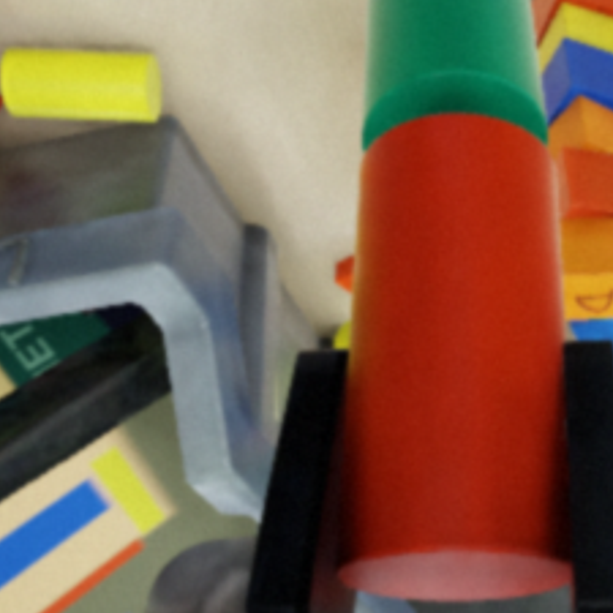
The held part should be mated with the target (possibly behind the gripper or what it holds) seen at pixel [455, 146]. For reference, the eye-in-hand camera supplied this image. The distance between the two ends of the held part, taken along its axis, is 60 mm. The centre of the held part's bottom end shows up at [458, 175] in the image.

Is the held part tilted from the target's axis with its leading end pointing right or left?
Right
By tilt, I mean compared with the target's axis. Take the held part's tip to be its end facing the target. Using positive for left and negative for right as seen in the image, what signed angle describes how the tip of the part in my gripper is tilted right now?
-3°
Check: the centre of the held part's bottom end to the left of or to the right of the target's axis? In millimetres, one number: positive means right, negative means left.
0.2
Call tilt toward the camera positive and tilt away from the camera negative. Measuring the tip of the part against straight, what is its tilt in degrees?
+8°
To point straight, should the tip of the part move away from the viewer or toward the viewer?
away
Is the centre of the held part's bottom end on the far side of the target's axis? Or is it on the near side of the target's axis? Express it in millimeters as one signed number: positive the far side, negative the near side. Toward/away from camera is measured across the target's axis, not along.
-1.8
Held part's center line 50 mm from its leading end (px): [457, 500]
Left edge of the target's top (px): [361, 151]
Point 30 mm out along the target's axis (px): [463, 298]
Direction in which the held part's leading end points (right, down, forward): [-0.02, -0.88, 0.47]
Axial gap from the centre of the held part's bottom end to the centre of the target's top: 8.0 mm
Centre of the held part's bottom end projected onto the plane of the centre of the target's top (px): [456, 138]
